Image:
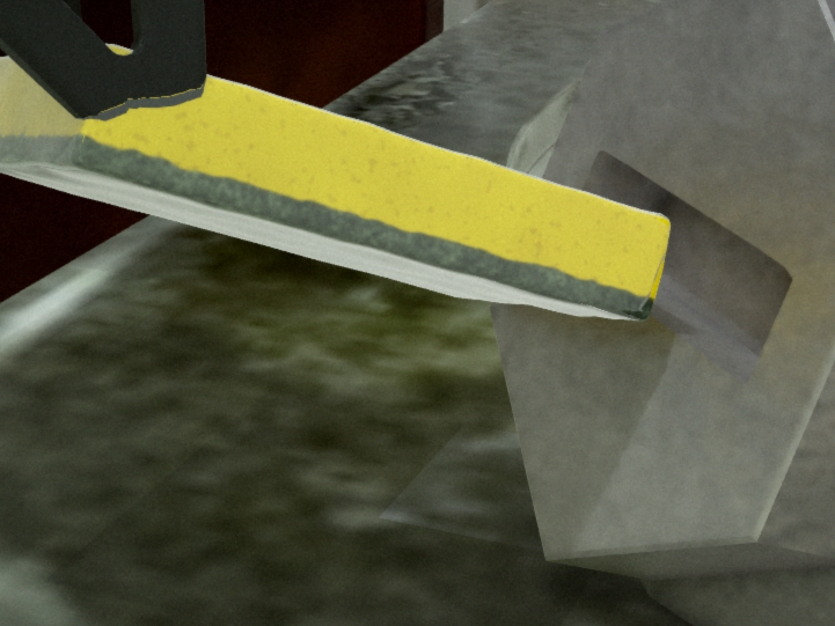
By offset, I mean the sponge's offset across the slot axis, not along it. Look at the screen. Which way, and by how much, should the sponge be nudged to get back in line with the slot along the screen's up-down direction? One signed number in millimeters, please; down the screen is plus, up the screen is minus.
-6 mm
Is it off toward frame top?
No
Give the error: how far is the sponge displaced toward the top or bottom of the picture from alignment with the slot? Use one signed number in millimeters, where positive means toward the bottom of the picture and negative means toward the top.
+6 mm
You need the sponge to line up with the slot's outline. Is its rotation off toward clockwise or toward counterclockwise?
It's off toward counterclockwise.
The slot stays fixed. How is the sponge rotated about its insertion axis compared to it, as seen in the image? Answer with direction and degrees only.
counterclockwise 17.1 degrees
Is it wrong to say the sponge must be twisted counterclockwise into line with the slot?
Yes
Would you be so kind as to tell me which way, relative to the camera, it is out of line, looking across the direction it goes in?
Away from the camera
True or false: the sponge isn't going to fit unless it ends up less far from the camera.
True
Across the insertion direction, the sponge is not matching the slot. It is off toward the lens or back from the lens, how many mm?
Back from the lens, 24 mm.
